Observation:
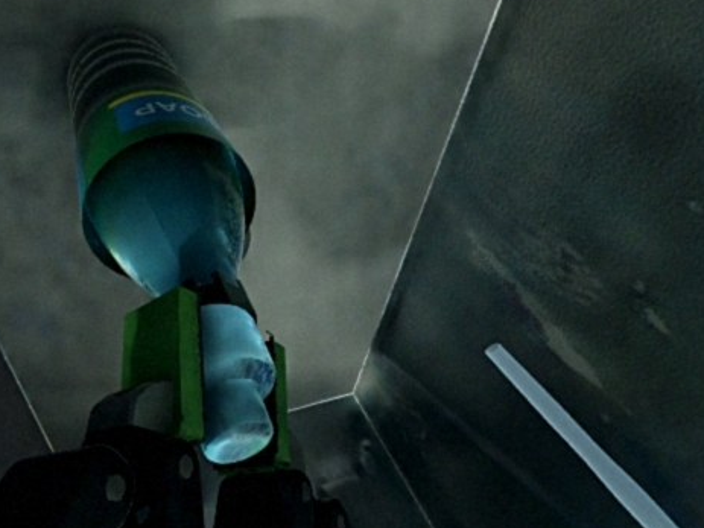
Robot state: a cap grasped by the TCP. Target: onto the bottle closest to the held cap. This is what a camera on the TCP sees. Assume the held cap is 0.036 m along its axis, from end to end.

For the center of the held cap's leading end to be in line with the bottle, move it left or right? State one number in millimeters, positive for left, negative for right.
-5.3
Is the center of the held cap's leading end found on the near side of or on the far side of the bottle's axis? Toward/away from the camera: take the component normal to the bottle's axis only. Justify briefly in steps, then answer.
Leading end at (203, 340), bottle at (219, 336)
Gap along the axis ≈ 4.4 mm
Pushed straight on, it lands at (199, 330)
Its miss has a component of 12.6 px to the near side
Scale that way ≈ 1.88 px/mm
Offset = 12.6 / 1.88 = 6.7 mm
=> Near side
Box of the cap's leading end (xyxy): [149, 301, 254, 375]
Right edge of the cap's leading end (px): (253, 321)
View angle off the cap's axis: 53°
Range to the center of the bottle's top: 15.0 cm
